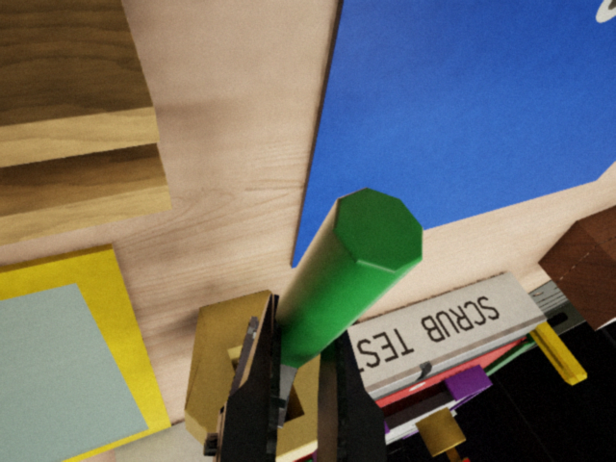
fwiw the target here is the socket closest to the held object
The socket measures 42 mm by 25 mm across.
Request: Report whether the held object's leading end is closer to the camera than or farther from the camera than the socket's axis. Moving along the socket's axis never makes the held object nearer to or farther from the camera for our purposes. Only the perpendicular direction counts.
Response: closer
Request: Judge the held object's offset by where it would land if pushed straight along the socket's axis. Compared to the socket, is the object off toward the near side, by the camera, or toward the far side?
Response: Toward the near side, 6.4 mm.
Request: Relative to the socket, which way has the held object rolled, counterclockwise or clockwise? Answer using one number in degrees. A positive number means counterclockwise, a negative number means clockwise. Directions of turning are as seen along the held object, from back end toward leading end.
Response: -33
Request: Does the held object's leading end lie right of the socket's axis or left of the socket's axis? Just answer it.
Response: left
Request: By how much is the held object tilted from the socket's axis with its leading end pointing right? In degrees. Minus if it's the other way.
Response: -7
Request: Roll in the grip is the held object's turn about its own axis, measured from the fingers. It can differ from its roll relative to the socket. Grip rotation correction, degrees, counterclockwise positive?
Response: +10°
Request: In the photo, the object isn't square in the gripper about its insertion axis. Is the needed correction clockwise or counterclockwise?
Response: Counterclockwise
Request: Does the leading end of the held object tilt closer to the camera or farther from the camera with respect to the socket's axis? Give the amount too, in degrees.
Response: farther, 4 deg
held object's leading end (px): [264, 370]
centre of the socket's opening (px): [265, 381]
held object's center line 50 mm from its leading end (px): [296, 332]
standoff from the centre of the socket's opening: 28.7 mm
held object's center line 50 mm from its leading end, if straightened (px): [283, 315]
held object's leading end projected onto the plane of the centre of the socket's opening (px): [257, 392]
